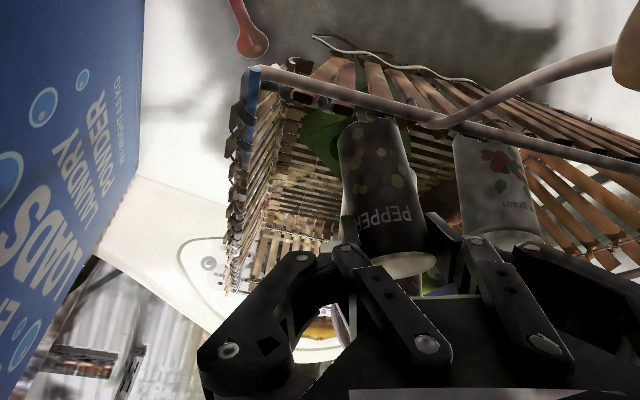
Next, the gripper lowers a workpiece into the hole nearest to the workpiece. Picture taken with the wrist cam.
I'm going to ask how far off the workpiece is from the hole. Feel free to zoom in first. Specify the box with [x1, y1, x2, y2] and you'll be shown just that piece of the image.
[230, 20, 500, 290]
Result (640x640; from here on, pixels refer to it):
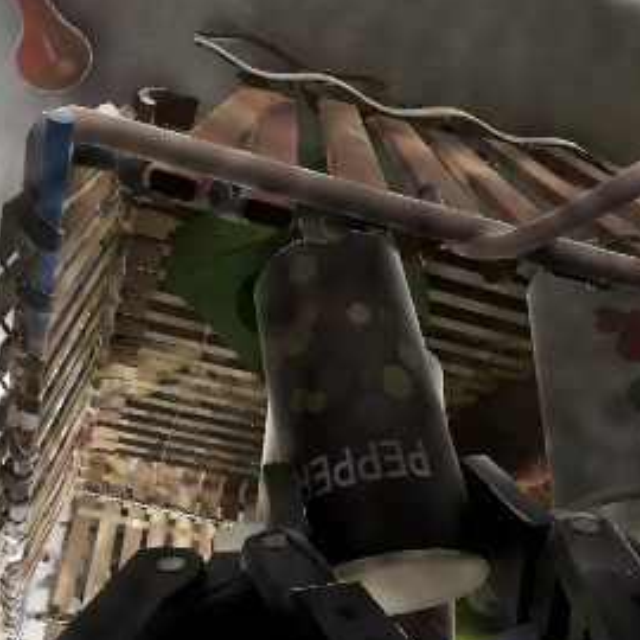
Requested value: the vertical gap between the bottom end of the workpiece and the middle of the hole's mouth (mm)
9 mm
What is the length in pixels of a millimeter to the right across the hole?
3.2
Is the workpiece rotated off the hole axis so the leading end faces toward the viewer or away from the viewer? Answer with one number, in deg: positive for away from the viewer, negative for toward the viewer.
-3
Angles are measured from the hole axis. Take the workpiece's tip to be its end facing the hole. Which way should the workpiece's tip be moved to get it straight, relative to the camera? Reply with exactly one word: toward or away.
away
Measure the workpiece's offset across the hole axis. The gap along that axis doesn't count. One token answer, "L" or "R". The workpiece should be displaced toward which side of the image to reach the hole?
L
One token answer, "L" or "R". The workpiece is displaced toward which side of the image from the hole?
R
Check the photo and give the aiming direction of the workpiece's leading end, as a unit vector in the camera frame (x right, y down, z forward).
[-0.09, -0.86, 0.50]
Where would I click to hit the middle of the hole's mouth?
(301, 306)
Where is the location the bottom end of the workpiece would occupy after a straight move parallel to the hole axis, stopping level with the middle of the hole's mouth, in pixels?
(327, 256)
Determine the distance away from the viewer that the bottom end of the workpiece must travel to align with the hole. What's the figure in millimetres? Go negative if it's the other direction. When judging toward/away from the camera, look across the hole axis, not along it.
22
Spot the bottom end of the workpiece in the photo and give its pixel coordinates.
(325, 279)
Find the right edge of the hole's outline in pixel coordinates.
(369, 309)
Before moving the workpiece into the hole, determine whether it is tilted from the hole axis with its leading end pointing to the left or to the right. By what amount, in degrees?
Left, 12°
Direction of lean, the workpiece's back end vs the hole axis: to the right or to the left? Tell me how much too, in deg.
Right, 12°
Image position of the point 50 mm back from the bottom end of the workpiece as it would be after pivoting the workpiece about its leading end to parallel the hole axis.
(318, 429)
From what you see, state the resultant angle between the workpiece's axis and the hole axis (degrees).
12°
